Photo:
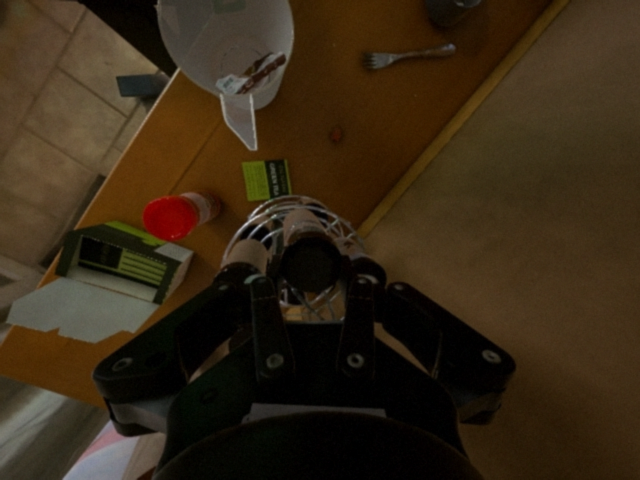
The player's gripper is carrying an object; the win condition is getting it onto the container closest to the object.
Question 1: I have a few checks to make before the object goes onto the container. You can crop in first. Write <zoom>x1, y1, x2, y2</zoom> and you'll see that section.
<zoom>250, 190, 380, 320</zoom>
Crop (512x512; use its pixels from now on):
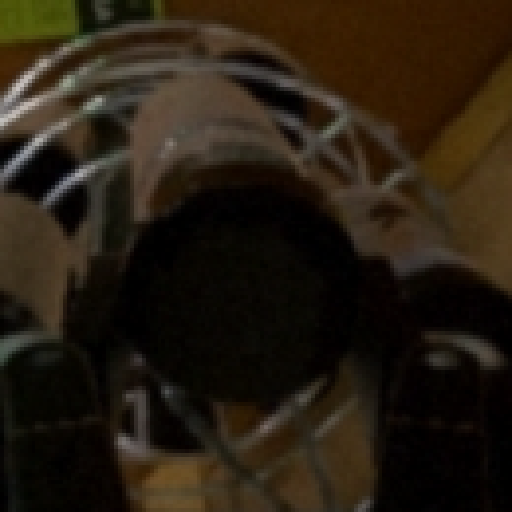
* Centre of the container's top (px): (225, 208)
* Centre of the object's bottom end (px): (243, 270)
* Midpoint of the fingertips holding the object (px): (242, 295)
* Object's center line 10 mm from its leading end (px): (243, 296)
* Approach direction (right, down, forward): [-0.16, -0.29, 0.94]
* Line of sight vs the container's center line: 19 deg
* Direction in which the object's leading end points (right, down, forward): [-0.04, -0.38, 0.92]
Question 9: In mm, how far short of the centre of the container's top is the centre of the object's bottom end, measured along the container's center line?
Hard to tell at this size: about 40 to 63 mm. A closer look would settle it.
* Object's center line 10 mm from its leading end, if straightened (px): (250, 291)
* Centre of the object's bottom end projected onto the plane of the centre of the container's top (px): (218, 200)
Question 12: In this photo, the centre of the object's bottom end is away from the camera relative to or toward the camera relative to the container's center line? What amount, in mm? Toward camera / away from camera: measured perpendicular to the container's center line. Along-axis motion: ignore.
2.4 mm toward
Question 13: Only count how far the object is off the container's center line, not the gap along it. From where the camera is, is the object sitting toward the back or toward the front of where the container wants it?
front
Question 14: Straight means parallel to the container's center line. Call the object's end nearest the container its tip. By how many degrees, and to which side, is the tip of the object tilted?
8° to the right
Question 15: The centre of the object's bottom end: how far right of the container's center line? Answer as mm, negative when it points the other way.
-0.8
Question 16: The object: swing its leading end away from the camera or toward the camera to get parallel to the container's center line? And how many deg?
3 deg away
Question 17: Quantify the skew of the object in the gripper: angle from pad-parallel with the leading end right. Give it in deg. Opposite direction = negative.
0
